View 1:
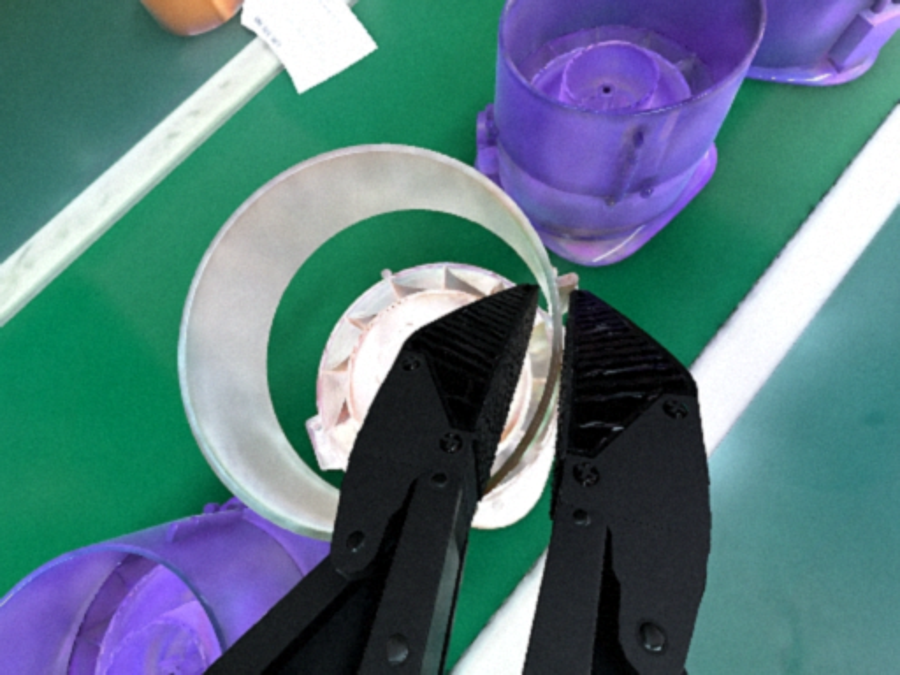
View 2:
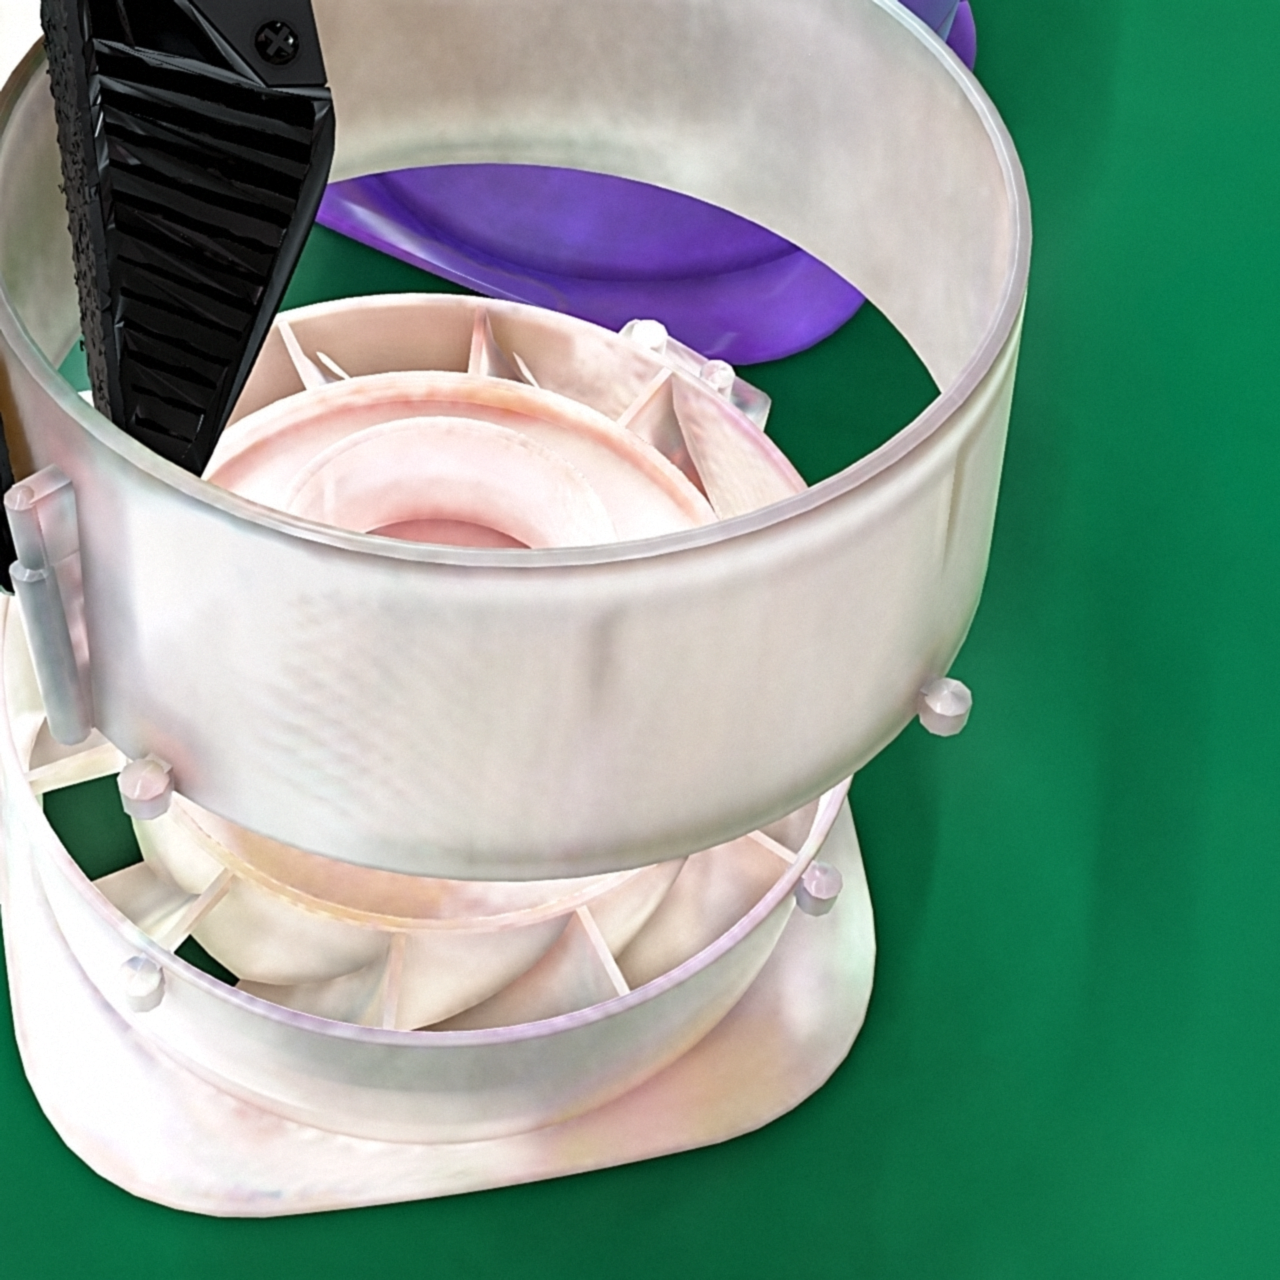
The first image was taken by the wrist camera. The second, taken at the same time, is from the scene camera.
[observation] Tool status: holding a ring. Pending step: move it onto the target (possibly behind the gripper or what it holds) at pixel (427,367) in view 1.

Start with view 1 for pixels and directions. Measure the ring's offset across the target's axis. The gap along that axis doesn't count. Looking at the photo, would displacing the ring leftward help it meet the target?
No

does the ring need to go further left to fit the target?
no

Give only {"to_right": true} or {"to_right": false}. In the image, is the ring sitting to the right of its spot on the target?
{"to_right": false}

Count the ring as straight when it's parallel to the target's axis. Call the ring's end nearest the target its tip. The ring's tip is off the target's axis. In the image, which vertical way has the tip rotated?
Up

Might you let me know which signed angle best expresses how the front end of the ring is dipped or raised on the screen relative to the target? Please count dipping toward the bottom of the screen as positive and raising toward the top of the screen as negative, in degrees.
-8°

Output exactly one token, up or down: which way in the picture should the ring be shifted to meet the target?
down
